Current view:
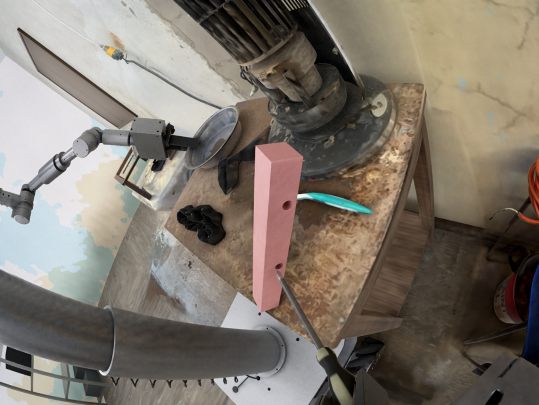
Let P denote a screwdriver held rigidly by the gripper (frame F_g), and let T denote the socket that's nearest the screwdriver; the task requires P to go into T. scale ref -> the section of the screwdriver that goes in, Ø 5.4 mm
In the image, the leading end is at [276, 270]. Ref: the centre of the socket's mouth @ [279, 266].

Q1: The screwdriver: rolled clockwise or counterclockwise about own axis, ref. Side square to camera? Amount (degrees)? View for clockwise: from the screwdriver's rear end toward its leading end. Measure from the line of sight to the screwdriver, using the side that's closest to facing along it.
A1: Unclear from this view: somewhere between 87° clockwise and 6° clockwise. I'd look again from closer, or from another side.
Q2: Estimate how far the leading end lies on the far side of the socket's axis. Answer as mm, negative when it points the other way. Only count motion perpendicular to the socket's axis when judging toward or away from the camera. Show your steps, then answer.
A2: Leading end at [276, 270], socket at [279, 266]
Gap along the axis ≈ 6.2 mm
Pushed straight in, it lands at [274, 265]
Its miss has a component of 2.9 px toward the camera
Scale that way ≈ 0.54 px/mm
Offset = 2.9 / 0.54 = 5.4 mm
Final answer: -5.4
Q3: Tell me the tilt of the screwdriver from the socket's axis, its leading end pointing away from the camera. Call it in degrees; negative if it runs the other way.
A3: +13
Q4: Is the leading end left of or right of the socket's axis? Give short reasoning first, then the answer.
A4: Leading end at [276, 270], socket at [279, 266]
Gap along the axis ≈ 6.2 mm
Pushed straight in, it lands at [274, 265]
Its miss has a component of 4.2 px left
Scale that way ≈ 1.03 px/mm
Offset = 4.2 / 1.03 = 4.1 mm
Final answer: left
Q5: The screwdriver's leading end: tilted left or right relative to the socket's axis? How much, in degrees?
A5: right, 1°
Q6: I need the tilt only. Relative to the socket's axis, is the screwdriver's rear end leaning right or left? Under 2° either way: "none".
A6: none
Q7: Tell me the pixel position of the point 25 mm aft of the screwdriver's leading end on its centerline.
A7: [286, 288]
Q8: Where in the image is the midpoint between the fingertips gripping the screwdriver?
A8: [351, 396]
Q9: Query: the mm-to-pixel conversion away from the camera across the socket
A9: 0.5
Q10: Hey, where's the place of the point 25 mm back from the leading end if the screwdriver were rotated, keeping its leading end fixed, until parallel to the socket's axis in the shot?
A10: [288, 291]
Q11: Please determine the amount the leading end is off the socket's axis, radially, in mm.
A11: 6.7 mm
